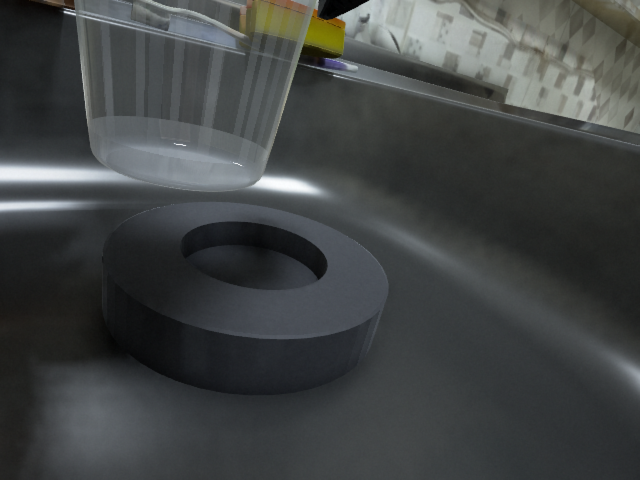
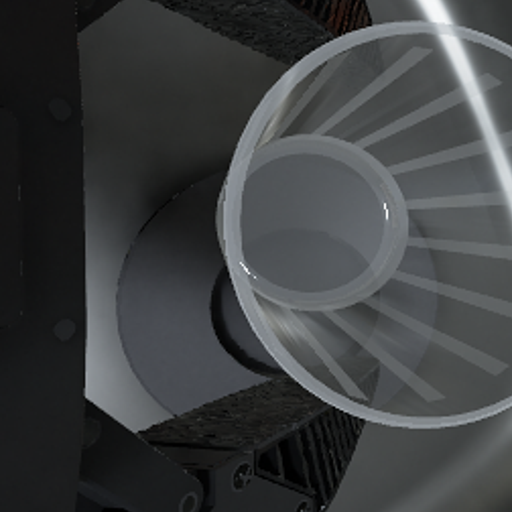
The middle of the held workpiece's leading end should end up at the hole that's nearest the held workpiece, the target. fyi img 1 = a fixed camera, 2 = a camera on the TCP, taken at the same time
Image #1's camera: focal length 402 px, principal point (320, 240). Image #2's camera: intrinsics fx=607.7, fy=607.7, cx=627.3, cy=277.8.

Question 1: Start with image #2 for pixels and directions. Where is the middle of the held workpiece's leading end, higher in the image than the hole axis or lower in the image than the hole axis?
higher

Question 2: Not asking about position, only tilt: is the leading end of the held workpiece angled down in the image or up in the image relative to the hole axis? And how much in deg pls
1.0° up

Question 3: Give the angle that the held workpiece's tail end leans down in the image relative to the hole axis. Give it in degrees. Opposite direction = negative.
1.0
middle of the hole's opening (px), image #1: (256, 250)
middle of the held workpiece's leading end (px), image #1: (182, 167)
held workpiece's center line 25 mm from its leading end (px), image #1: (189, 102)
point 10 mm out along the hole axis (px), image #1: (260, 230)
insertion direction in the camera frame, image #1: [-0.22, 0.90, 0.38]
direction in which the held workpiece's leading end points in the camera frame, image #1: [-0.23, 0.90, 0.37]
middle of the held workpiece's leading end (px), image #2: (313, 223)
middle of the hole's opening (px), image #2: (301, 304)
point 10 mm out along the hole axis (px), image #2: (307, 307)
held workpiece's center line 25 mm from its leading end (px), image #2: (331, 224)
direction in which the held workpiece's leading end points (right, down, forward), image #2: [-0.65, -0.08, 0.76]
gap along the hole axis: 3.4 cm
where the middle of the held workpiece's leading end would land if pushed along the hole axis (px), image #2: (293, 224)
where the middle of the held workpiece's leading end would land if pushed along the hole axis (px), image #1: (175, 243)
